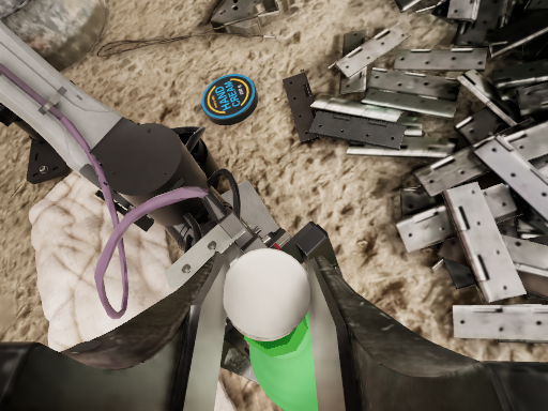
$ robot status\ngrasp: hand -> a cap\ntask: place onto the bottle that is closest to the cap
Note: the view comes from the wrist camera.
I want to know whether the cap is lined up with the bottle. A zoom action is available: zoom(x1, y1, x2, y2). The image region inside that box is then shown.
zoom(210, 240, 360, 390)
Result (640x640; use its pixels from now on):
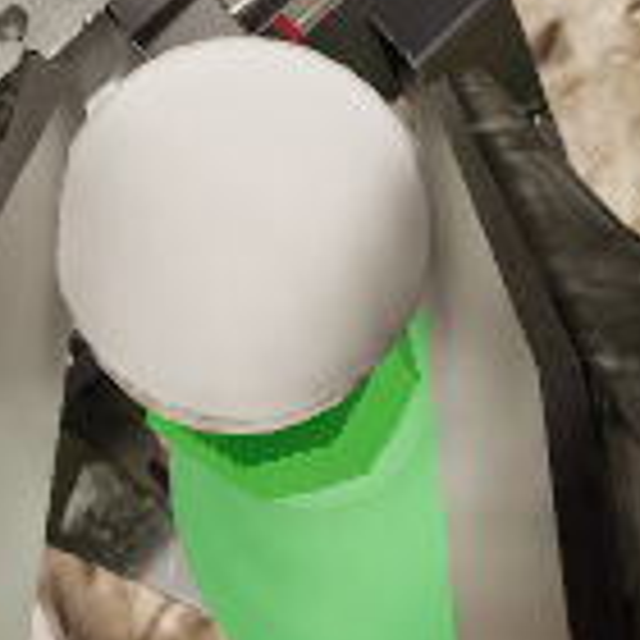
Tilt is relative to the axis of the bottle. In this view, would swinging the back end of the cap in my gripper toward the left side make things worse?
No
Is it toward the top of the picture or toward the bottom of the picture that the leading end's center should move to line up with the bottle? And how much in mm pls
6.0 mm down
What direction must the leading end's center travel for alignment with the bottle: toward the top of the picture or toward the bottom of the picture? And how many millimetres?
6.0 mm down
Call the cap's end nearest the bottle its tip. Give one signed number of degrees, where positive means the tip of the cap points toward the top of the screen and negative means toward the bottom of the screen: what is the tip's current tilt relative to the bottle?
4
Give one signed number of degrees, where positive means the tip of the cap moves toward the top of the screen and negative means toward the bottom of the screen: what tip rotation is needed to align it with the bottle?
-4
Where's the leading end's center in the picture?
(239, 250)
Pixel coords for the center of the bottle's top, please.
(262, 340)
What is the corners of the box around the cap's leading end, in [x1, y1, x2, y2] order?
[64, 82, 411, 432]
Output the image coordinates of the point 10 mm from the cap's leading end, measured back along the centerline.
(241, 231)
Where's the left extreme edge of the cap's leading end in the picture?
(63, 252)
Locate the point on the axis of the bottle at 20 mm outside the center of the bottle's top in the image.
(201, 292)
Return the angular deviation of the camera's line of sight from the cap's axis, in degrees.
9
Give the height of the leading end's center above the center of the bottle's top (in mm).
8.1
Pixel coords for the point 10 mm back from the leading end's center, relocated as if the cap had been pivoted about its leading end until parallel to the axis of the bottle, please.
(208, 222)
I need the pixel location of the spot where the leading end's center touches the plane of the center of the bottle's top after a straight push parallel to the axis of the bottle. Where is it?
(261, 271)
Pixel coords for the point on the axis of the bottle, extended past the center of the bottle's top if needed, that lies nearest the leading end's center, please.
(239, 322)
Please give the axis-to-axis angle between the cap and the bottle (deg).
16
